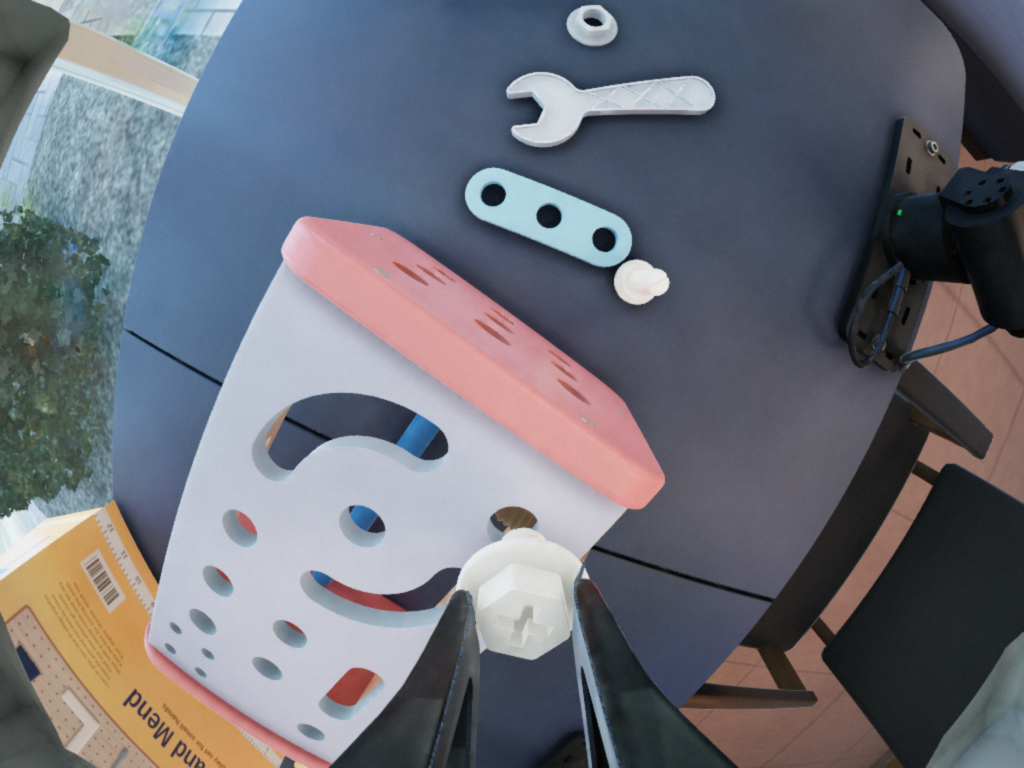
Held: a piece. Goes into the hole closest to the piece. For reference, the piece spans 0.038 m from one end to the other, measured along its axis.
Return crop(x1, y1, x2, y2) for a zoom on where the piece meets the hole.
crop(420, 450, 660, 690)
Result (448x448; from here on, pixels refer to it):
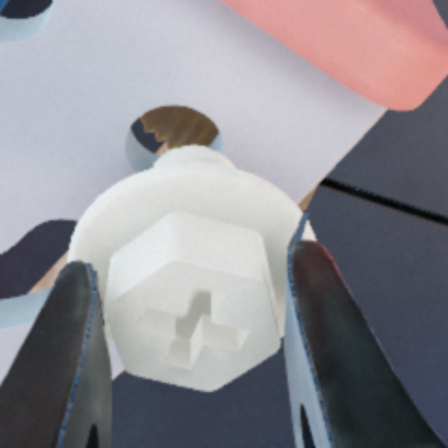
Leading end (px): (191, 177)
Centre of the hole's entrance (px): (173, 148)
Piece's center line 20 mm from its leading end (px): (190, 248)
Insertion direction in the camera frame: [0.04, -0.22, 0.97]
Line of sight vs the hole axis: 31.4°
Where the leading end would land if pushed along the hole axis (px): (191, 172)
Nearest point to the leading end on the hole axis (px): (173, 153)

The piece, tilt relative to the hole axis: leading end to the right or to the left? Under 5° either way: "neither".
neither

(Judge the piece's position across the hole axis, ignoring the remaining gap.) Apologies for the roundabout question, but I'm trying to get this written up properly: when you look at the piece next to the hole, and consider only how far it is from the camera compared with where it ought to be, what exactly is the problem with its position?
It's too far from the camera

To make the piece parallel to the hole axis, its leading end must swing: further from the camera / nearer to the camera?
Nearer
